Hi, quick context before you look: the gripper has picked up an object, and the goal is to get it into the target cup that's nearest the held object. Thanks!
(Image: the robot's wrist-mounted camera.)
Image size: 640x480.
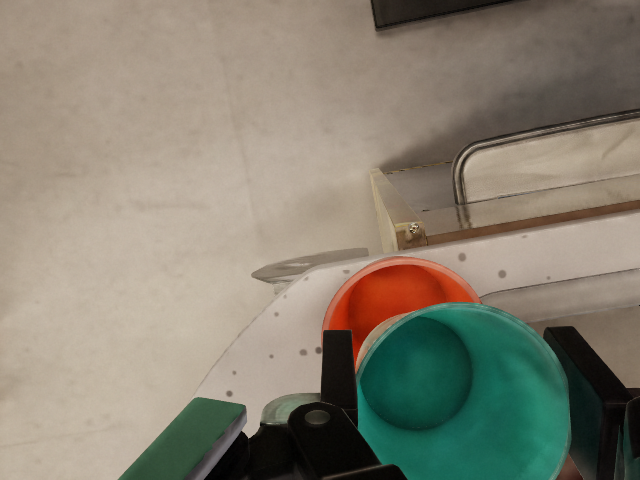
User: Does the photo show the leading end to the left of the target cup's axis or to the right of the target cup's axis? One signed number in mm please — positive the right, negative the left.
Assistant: +0.4
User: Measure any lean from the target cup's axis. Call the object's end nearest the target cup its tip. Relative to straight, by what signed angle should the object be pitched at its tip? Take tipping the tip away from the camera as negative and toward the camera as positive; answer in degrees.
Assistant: +10.6°
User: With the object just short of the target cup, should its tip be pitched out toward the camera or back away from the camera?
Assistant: Out toward the camera
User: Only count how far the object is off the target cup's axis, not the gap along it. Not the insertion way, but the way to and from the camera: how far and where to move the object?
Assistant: 2.5 mm closer to the camera
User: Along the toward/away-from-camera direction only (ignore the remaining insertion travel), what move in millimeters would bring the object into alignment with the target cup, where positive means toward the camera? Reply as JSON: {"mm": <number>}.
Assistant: {"mm": 2.5}
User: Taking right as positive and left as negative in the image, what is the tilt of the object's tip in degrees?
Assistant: -6.5°
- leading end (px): (414, 372)
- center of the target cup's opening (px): (405, 341)
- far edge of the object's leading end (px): (430, 430)
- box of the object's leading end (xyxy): [355, 312, 473, 432]
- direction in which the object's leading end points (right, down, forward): [-0.02, 0.05, 1.00]
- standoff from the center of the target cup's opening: 24.4 mm
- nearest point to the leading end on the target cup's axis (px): (411, 364)
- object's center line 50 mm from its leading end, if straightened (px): (432, 443)
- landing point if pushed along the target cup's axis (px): (408, 347)
